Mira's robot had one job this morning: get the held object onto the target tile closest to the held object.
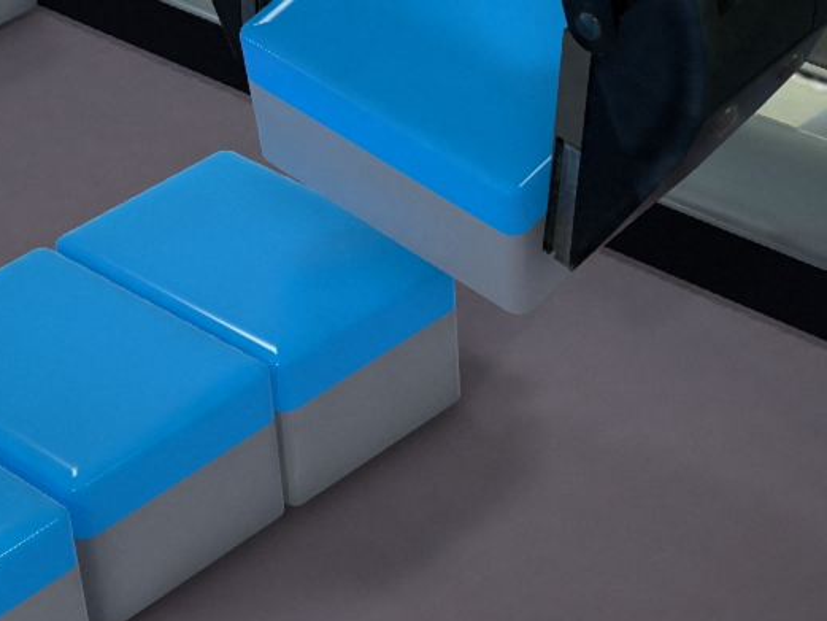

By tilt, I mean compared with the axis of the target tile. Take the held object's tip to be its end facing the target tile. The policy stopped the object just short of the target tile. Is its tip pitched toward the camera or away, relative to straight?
Its tip is pitched away from the camera.

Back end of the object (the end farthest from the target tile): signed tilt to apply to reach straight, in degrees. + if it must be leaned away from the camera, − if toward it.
17°

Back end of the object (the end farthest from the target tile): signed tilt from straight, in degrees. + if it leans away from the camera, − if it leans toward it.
-17°

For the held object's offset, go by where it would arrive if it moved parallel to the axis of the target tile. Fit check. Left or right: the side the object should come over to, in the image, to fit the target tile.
Left

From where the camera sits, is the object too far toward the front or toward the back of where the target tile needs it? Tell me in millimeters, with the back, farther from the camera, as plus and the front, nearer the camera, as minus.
+1 mm

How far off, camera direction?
1 mm too far from the camera.

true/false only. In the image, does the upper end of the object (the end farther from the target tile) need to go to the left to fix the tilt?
false

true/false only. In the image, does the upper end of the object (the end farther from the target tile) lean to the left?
true

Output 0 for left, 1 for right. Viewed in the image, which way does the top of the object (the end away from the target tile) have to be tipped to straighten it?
1
